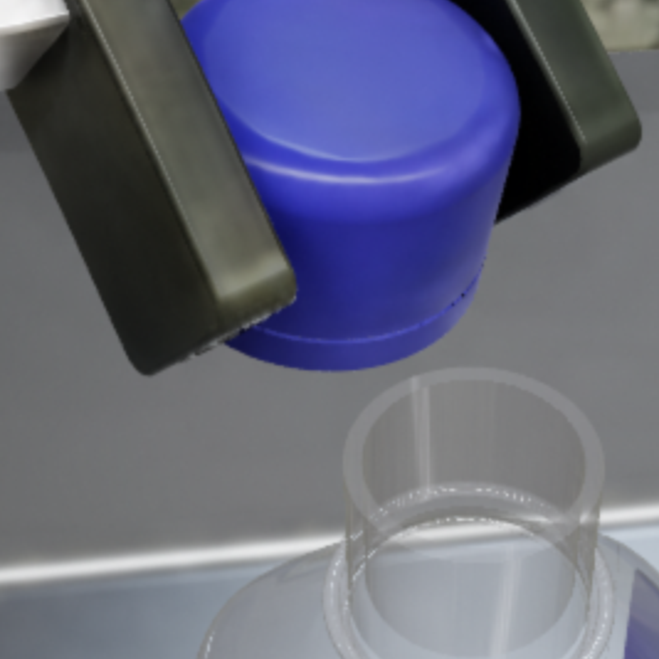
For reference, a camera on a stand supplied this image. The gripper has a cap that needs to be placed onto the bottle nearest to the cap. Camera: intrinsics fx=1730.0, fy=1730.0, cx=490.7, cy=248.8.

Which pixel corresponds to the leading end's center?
(318, 245)

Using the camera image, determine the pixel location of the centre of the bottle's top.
(474, 459)

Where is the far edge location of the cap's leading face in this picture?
(326, 134)

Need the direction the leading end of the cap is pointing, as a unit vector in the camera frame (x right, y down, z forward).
[-0.17, 0.68, 0.71]

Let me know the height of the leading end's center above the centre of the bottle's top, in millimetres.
21.2 mm

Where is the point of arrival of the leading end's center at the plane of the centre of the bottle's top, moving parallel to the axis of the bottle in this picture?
(324, 407)

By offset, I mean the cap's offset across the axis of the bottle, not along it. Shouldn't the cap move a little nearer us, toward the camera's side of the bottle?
Yes

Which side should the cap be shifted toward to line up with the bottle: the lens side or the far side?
the lens side

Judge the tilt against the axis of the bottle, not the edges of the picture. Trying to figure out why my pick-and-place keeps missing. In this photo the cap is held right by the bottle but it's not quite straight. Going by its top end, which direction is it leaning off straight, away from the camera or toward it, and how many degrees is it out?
Toward the camera, 5°

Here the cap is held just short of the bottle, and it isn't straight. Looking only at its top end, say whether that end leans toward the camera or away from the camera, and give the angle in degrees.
Toward the camera, 5°

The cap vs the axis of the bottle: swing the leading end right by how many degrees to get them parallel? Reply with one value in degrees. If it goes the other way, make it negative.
7

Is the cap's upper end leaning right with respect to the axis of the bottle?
yes
